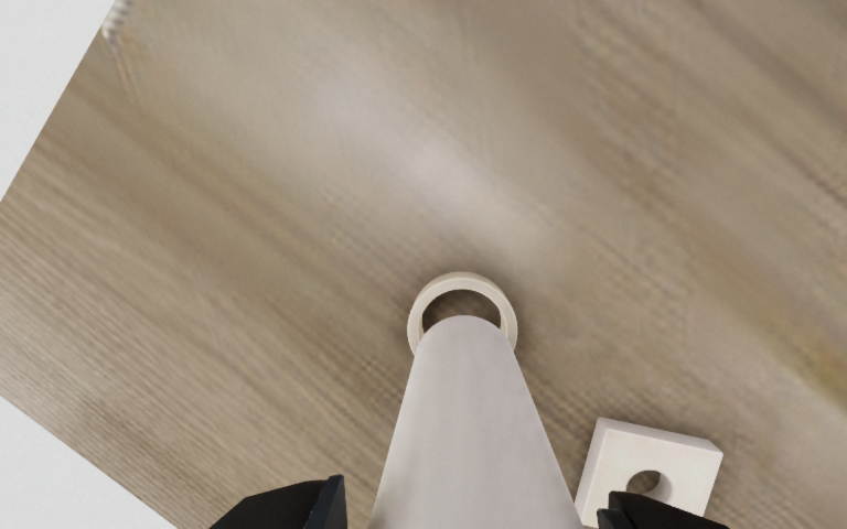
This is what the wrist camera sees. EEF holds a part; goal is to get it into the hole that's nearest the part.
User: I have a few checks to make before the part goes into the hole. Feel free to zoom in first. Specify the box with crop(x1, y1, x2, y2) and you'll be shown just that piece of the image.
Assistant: crop(260, 189, 600, 529)
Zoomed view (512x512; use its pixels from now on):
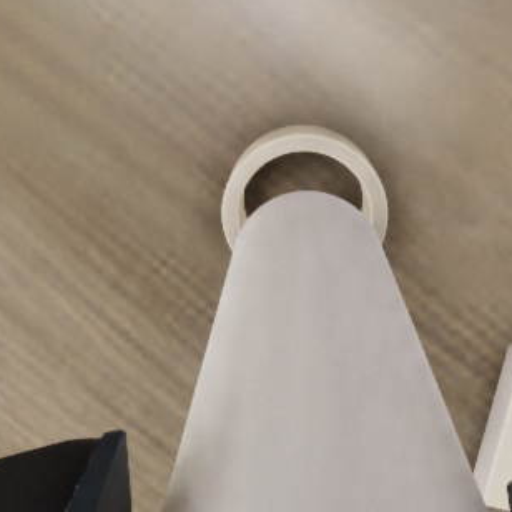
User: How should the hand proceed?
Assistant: It's lined up and straight, so push it straight in.
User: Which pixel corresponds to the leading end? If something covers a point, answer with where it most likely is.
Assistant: (307, 262)
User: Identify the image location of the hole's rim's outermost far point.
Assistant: (309, 280)
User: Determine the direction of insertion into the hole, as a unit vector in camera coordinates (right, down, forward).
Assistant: [0.07, -0.14, 0.99]
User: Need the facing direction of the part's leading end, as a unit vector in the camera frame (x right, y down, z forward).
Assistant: [0.08, -0.14, 0.99]
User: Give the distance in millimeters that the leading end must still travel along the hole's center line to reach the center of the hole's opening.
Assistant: 29.4 mm
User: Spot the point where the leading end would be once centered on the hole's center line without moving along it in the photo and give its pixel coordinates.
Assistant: (308, 262)
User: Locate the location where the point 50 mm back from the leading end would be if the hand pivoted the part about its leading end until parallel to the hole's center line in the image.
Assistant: (322, 434)
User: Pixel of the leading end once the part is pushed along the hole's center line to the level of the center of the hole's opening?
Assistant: (303, 216)
